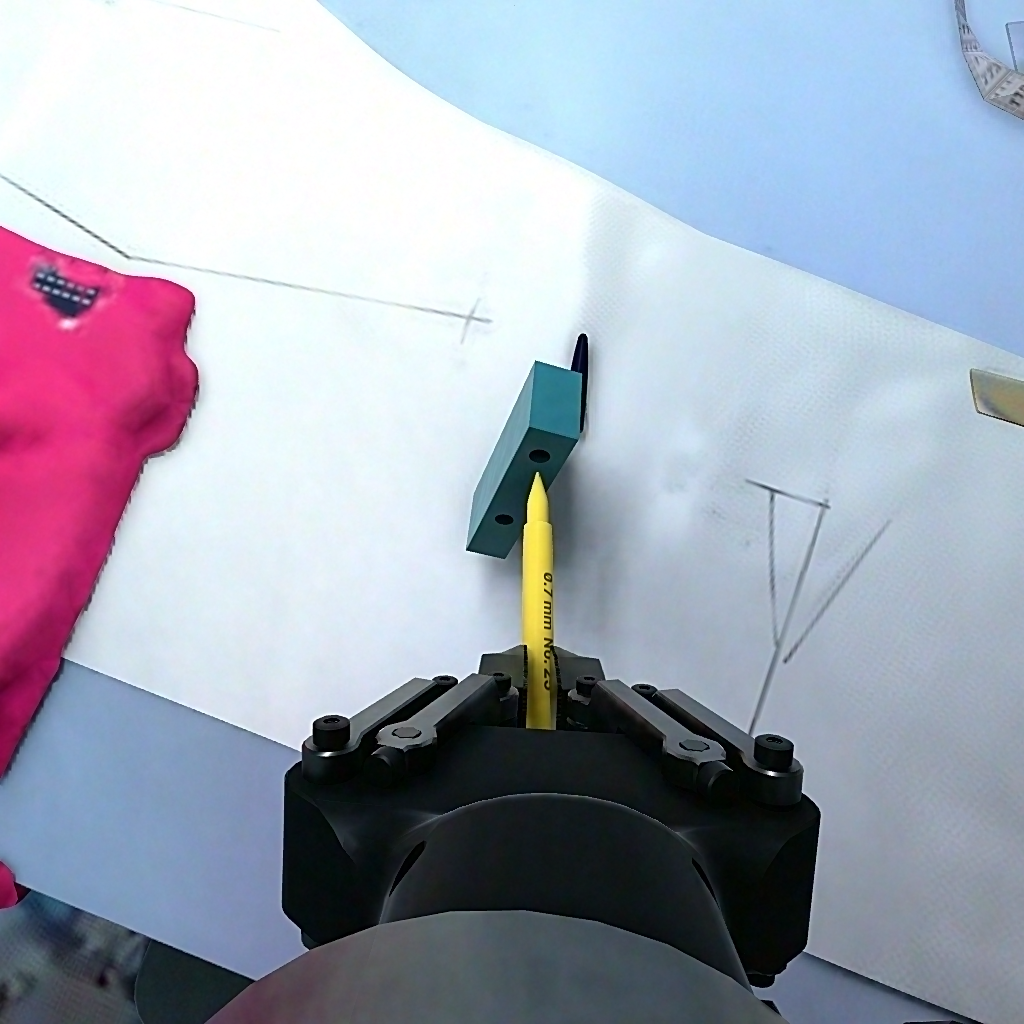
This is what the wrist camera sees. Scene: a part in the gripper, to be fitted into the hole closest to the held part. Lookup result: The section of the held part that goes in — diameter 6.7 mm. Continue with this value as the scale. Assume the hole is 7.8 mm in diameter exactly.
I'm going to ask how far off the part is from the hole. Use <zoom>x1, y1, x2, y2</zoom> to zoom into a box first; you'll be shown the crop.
<zoom>440, 430, 580, 570</zoom>
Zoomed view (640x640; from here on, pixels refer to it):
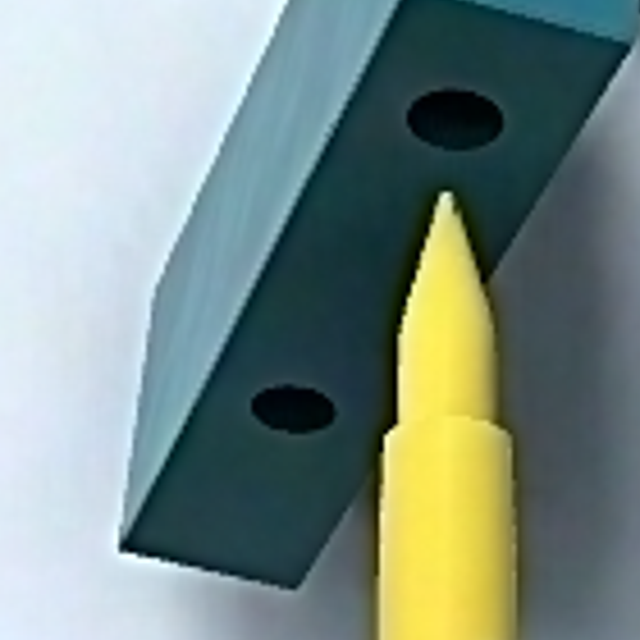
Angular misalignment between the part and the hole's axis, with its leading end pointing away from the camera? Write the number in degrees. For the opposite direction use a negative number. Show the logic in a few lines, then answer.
Leading end at (447, 190)
30 mm back along its center line: (447, 537)
If it were straight, that would be at (421, 505)
The difference has a component of 35.3 px further from the camera
At about 6.78 px/mm, that's 35.3 / 6.78 = 5.2 mm
Its rear end leans asin(5.2 / 30) = 10° that way, so its leading end points nearer to the camera
Answer: -10
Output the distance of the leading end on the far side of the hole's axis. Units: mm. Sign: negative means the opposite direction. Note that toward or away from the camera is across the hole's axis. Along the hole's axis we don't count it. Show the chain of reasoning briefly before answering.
Leading end at (447, 190), hole at (455, 120)
Gap along the axis ≈ 2.4 mm
Pushed straight in, it lands at (449, 167)
Its miss has a component of 47.4 px further from the camera
Scale that way ≈ 7.64 px/mm
Offset = 47.4 / 7.64 = 6.2 mm
Answer: 6.2
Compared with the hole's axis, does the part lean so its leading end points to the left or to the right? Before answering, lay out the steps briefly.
Leading end at (447, 190)
30 mm back along its center line: (447, 537)
If it were straight, that would be at (421, 505)
The difference has a component of 28.6 px to the right
At about 13.06 px/mm, that's 28.6 / 13.06 = 2.2 mm
Its rear end leans asin(2.2 / 30) = 4° that way, so its leading end points to the left
Answer: Left
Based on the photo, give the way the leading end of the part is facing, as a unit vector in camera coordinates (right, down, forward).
[0.01, -0.92, 0.40]
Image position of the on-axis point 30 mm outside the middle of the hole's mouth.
(429, 435)
